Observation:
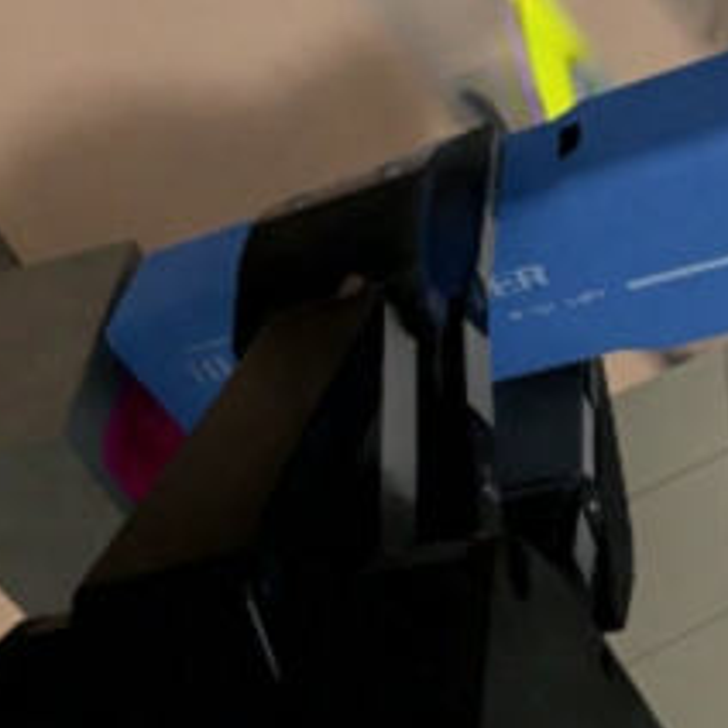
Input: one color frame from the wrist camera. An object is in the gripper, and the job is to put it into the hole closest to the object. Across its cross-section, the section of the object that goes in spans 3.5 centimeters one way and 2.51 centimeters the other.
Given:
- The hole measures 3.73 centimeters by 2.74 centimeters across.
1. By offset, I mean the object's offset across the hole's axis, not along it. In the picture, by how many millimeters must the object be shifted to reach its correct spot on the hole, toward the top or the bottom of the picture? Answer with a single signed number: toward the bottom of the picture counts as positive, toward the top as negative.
+21.1 mm

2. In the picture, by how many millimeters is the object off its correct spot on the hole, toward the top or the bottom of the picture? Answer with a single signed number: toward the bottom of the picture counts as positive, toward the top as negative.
-21.1 mm

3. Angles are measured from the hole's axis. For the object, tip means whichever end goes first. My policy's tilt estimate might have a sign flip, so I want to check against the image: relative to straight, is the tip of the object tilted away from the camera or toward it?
The tip is tilted away from the camera.

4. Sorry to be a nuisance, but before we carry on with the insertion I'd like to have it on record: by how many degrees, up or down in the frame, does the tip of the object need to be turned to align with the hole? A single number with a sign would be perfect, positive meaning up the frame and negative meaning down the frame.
+2°
